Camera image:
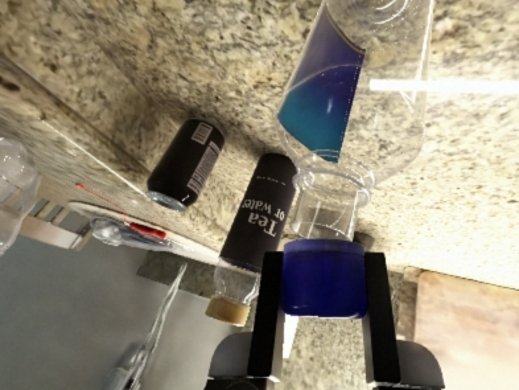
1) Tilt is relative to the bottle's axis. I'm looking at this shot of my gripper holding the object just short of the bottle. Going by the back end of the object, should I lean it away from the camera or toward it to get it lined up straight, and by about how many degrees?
Toward the camera, 2.9°
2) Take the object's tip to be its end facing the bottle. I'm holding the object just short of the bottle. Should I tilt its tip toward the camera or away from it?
Away from the camera.
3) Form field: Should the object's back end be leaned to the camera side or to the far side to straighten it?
The back end should be leaned 2.9° to the camera side.
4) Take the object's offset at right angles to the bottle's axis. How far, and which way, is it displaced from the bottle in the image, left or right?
2.6 mm right
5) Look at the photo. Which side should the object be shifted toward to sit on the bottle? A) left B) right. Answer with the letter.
A
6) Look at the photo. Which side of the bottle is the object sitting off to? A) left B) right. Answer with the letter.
B
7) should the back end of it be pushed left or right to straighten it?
left
